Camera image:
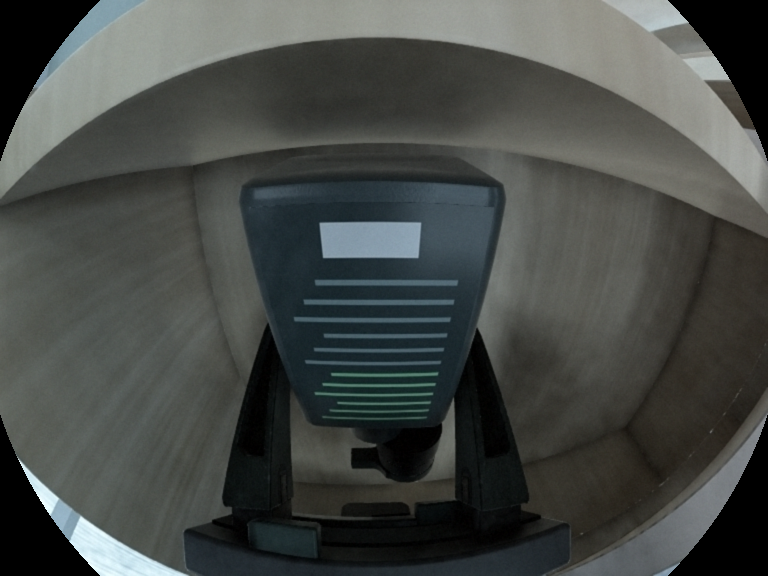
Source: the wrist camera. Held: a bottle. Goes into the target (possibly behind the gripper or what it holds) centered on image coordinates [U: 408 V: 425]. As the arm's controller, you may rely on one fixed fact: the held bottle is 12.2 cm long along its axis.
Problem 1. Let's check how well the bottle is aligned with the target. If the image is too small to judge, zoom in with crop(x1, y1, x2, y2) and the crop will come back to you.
crop(210, 170, 520, 480)
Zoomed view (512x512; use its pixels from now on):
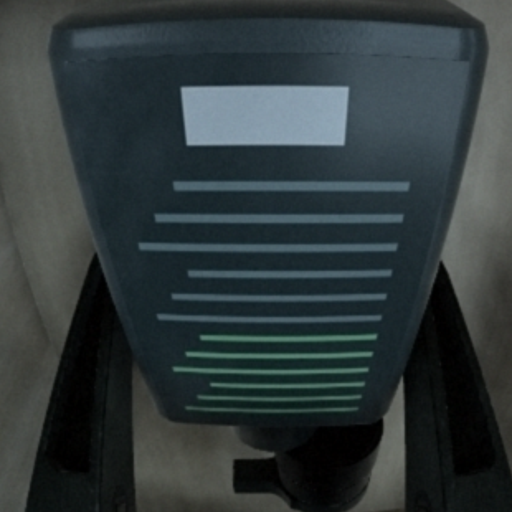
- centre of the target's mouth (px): (328, 422)
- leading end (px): (273, 409)
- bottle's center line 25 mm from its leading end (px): (272, 366)
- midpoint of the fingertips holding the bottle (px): (270, 254)
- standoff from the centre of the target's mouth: 5 mm
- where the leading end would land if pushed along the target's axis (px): (274, 419)

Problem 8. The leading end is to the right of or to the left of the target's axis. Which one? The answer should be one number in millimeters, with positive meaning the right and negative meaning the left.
-17

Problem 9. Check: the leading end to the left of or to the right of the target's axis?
left

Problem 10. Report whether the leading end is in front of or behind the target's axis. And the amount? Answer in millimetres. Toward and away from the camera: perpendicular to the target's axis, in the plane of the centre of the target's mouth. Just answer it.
1 mm behind

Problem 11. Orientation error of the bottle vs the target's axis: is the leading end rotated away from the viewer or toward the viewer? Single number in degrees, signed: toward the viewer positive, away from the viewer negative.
-10

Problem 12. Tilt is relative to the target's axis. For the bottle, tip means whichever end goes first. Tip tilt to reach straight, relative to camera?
10° toward the camera.

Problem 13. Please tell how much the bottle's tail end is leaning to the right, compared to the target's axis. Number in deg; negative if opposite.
2

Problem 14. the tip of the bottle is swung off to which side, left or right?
left
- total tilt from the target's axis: 10°
